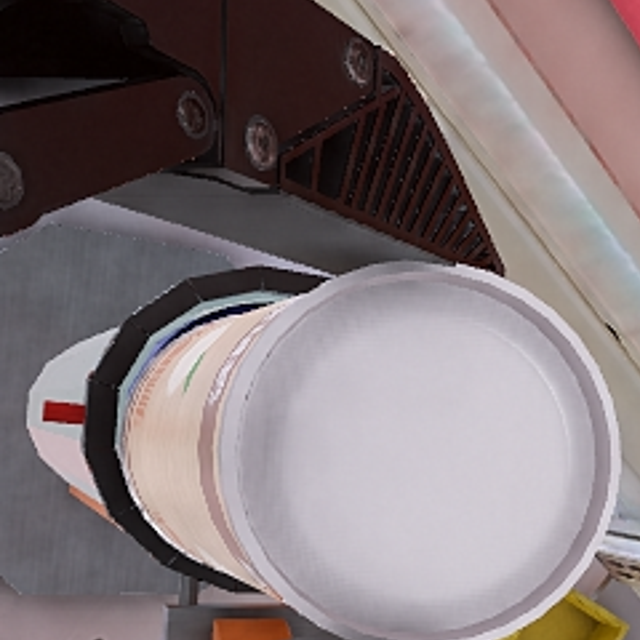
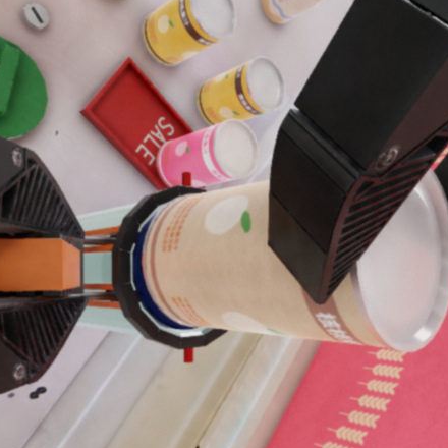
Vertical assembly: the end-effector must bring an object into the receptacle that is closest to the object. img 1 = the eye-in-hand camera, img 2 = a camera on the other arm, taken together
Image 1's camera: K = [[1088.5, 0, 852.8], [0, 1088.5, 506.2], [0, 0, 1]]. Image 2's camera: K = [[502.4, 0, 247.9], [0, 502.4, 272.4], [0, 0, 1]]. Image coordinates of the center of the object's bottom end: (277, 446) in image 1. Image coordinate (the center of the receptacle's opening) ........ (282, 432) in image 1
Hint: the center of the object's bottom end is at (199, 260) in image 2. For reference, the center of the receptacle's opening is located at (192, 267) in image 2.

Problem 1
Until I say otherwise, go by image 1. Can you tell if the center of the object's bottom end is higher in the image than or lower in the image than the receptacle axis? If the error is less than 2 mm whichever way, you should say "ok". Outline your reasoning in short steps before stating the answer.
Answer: Leading end at (277, 446), receptacle at (282, 432)
Gap along the axis ≈ 9.7 mm
Pushed straight in, it lands at (268, 445)
Its miss has a component of 12.4 px down in the image
Scale that way ≈ 4.21 px/mm
Offset = 12.4 / 4.21 = 2.9 mm
Final answer: lower

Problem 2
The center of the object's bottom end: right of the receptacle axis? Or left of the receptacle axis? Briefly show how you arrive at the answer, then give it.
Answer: Leading end at (277, 446), receptacle at (282, 432)
Gap along the axis ≈ 9.7 mm
Pushed straight in, it lands at (268, 445)
Its miss has a component of 14.9 px left
Scale that way ≈ 4.64 px/mm
Offset = 14.9 / 4.64 = 3.2 mm
Final answer: left

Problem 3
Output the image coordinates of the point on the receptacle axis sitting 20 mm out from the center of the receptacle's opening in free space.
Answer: (303, 434)

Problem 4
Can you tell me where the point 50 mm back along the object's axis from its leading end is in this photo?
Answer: (340, 451)

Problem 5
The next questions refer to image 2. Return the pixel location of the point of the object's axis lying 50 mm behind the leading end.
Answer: (279, 257)

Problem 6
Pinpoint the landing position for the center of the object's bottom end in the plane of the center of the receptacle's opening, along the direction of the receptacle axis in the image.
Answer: (186, 261)

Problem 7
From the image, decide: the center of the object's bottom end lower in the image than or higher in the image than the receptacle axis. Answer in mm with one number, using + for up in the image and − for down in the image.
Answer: 3.0

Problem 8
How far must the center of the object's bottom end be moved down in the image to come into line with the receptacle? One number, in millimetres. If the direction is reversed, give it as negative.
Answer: 3.0
